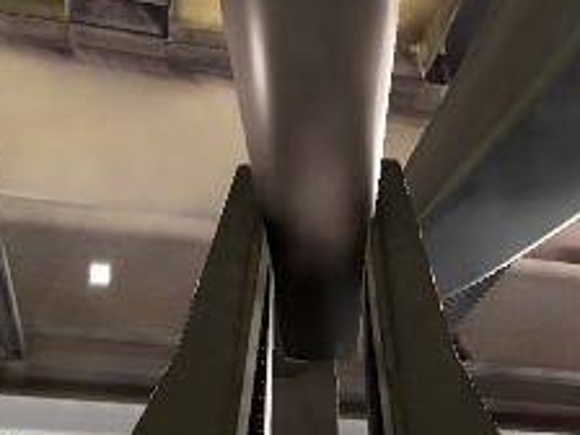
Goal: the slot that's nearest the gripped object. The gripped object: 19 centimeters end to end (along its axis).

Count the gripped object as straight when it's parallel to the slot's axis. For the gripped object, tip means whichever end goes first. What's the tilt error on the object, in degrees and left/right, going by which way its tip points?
14° right

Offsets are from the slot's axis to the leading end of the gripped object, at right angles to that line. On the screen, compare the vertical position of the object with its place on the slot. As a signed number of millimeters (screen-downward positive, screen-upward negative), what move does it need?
+2.1 mm

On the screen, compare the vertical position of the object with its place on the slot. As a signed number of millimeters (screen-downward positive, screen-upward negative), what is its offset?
-2.1 mm

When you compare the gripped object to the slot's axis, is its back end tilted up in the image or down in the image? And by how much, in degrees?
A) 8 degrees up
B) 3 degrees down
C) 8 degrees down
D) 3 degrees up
A

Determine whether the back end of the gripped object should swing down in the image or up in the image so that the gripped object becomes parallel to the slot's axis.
down

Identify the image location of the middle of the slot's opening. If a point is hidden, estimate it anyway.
[275, 365]

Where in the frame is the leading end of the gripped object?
[320, 354]

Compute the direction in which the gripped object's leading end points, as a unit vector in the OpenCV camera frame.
[0.05, 0.49, 0.87]

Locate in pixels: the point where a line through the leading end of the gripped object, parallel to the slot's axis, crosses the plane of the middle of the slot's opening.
[316, 358]
